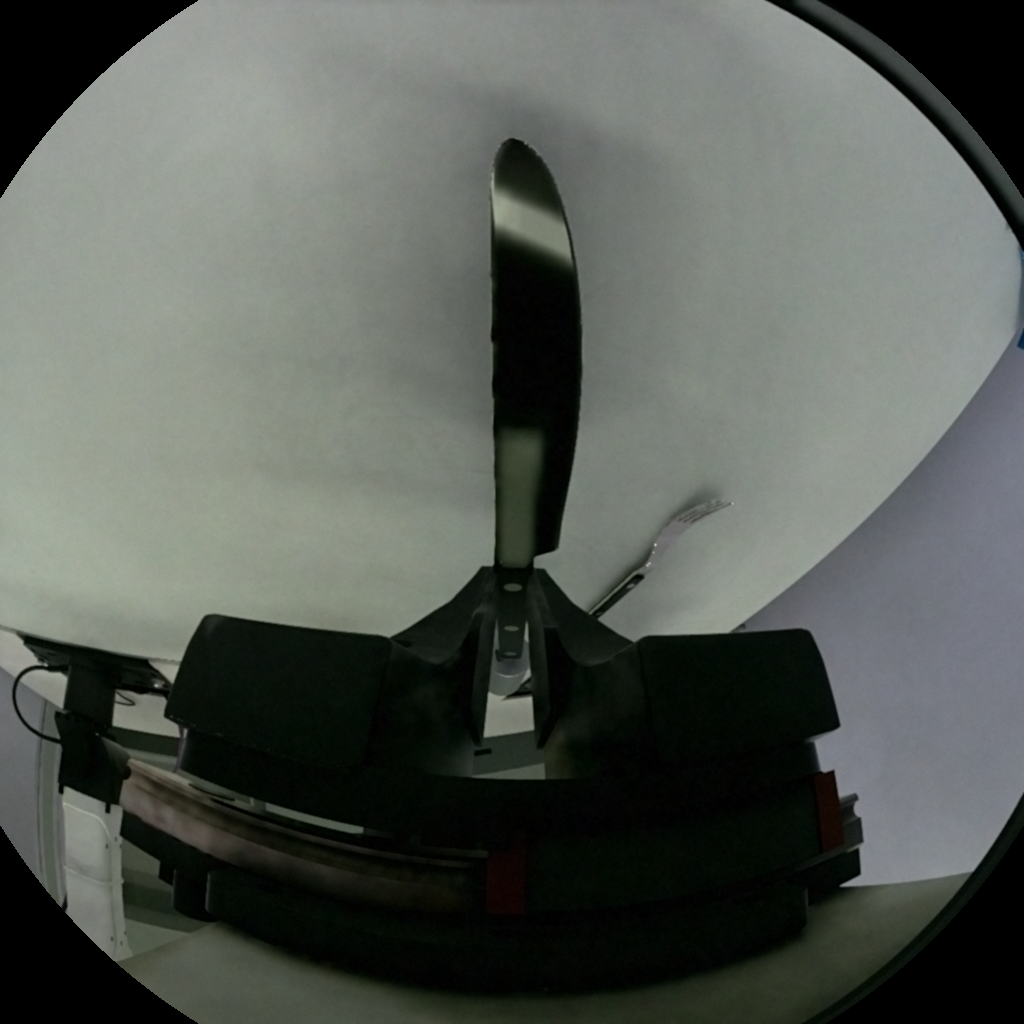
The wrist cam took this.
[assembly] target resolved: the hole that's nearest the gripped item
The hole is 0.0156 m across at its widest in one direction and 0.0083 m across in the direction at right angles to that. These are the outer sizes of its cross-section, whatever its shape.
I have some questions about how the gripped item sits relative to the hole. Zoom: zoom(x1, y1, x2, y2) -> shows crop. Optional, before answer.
zoom(470, 600, 570, 700)
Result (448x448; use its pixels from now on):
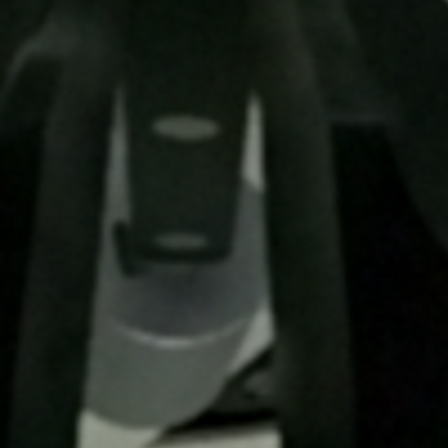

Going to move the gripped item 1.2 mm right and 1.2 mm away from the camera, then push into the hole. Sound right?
No. That move goes the wrong way. Tilt the gripped item's tail end 4° right and 8° away from the camera, pivoting on its leading end. Turn it 14° counterclockwise, as seen from its tail end. Shift the gripped item 1.2 mm left and 1.2 mm away from the camera. Then slide it straight in.
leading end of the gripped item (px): [181, 246]
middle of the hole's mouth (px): [173, 241]
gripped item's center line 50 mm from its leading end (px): [187, 127]
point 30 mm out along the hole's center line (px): [202, 152]
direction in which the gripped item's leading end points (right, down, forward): [-0.02, 0.56, 0.83]
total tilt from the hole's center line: 9°
